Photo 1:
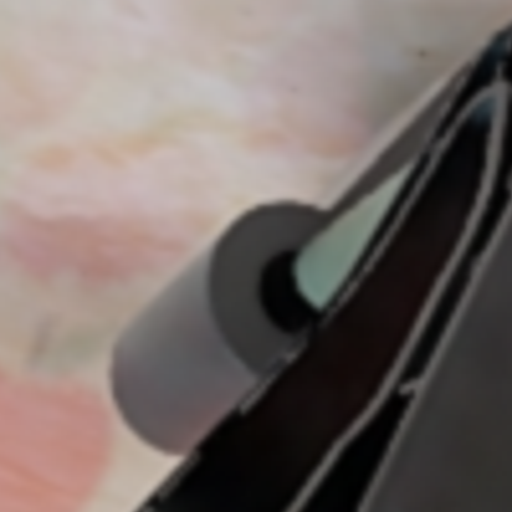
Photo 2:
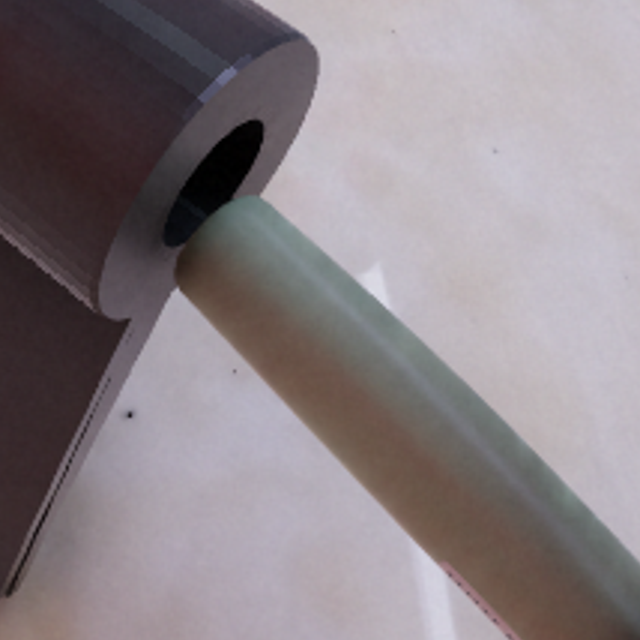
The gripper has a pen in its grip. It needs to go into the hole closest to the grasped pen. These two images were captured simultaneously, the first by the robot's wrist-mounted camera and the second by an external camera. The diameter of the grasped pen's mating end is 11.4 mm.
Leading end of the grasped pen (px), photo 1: (322, 278)
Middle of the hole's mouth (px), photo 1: (299, 292)
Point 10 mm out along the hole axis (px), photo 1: (326, 273)
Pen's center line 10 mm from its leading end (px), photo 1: (356, 255)
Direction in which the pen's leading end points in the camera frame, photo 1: [-0.44, 0.50, 0.74]
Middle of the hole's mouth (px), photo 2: (214, 184)
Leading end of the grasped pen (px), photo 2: (208, 232)
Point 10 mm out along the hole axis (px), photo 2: (315, 261)
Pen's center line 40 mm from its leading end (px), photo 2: (572, 599)
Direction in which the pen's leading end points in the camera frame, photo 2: [-0.69, -0.71, 0.16]
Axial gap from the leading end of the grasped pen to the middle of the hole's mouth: 0.17 cm
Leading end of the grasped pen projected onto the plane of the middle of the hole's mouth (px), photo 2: (192, 219)
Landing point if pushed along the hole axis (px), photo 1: (317, 281)
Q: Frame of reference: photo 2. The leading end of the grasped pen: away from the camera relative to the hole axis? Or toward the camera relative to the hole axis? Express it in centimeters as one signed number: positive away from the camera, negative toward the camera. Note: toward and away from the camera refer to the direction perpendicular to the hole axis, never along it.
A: 0.09
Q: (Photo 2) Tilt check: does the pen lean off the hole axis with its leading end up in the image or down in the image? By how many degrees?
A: Up, 6°
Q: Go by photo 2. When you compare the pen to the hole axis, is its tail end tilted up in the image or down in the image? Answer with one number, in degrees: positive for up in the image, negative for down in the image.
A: -6
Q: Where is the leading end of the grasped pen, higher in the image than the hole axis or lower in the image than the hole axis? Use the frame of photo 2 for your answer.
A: Lower
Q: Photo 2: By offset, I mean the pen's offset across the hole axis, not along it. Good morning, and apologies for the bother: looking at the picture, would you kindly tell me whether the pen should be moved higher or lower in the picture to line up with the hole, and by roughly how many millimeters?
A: Higher, by 3.3 mm
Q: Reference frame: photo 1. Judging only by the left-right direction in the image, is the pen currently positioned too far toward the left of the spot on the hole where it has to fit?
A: No
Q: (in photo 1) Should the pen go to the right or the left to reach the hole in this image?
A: The left
